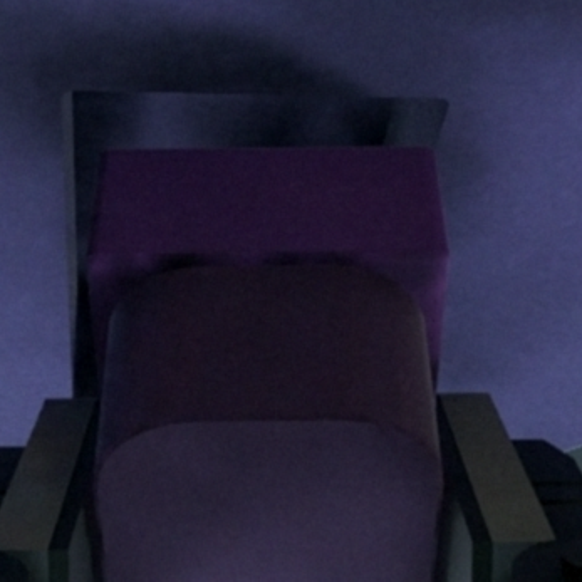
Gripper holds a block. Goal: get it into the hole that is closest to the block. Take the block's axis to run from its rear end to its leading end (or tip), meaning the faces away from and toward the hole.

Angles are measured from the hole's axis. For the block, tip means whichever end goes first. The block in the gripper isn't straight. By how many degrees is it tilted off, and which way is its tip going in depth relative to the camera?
17°, tip away from the camera
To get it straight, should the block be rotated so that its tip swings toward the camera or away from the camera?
Toward the camera
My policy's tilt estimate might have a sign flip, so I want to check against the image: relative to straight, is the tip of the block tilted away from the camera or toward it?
The tip is tilted away from the camera.
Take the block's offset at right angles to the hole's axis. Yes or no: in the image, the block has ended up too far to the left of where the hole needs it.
No
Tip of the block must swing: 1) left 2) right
1
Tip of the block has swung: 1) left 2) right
2
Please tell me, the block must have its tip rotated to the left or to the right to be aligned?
To the left.
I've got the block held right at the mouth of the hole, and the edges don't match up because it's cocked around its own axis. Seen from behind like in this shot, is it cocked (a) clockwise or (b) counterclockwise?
b
